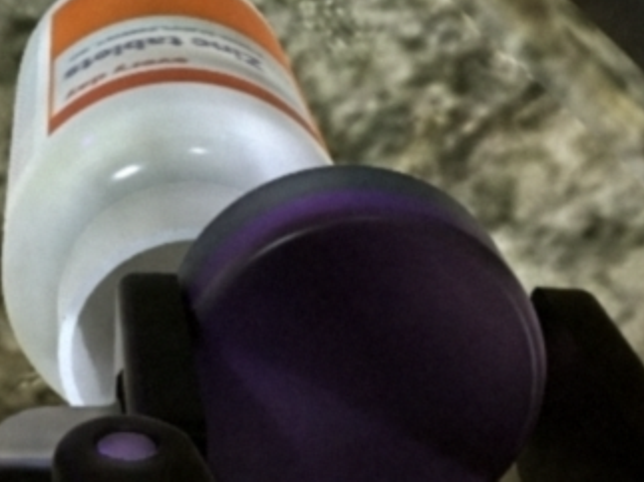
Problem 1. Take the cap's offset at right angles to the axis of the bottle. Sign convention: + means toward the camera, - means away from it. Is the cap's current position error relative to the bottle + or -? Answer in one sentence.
The error is +.
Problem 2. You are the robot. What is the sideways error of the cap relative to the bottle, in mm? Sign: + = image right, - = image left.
+17 mm
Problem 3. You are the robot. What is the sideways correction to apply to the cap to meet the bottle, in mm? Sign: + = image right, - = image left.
-17 mm
